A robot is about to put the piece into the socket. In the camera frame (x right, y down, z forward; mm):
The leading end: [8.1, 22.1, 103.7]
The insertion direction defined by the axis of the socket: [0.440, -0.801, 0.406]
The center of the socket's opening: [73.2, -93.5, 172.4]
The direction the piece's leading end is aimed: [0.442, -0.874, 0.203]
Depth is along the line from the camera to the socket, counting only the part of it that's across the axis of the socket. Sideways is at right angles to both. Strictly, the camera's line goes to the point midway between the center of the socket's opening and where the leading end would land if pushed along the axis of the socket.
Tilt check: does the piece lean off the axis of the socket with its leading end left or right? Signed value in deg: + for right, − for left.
0
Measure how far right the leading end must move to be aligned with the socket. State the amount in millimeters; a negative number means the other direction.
0
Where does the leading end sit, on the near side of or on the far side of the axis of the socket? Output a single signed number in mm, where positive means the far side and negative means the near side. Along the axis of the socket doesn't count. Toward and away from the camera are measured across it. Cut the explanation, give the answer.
-9
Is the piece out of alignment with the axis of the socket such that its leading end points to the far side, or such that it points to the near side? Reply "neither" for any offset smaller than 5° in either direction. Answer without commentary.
near side
